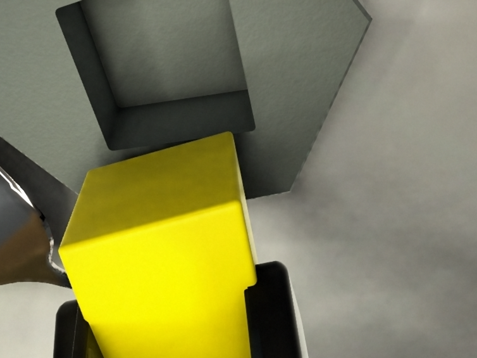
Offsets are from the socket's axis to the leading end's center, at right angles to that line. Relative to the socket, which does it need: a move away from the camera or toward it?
toward
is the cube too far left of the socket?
no
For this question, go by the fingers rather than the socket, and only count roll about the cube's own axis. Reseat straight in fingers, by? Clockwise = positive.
-3°
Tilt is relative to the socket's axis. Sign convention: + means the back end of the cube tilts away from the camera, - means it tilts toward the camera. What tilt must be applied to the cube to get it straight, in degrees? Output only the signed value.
+10
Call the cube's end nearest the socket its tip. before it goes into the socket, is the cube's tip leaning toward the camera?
no
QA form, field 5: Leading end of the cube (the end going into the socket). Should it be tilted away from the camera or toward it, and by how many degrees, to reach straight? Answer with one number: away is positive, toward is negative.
-10°
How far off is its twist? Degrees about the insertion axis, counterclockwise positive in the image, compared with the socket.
-2
